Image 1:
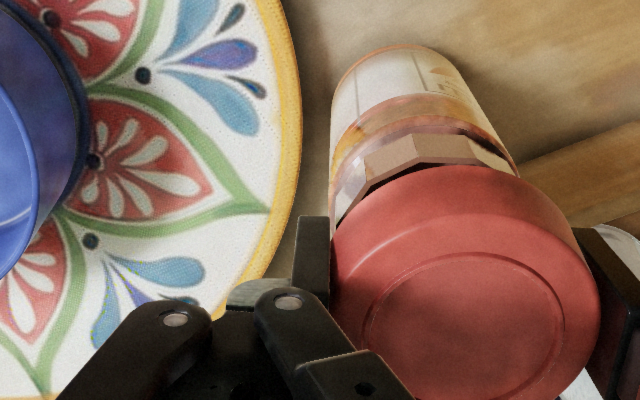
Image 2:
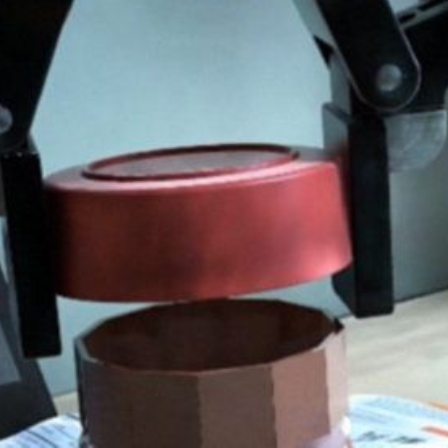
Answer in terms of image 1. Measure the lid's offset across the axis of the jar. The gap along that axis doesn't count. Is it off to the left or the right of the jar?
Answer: right
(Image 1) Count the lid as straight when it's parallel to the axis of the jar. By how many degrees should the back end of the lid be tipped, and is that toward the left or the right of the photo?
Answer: 2°, toward the right.
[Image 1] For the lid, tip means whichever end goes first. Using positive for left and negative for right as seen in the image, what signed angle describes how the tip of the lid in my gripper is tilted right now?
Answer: -2°
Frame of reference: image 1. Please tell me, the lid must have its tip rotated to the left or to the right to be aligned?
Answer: To the left.
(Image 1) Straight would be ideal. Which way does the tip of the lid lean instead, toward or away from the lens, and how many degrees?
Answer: Toward the lens, 4°
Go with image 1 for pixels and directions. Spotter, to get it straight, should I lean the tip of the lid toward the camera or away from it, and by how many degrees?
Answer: Away from the camera, 4°
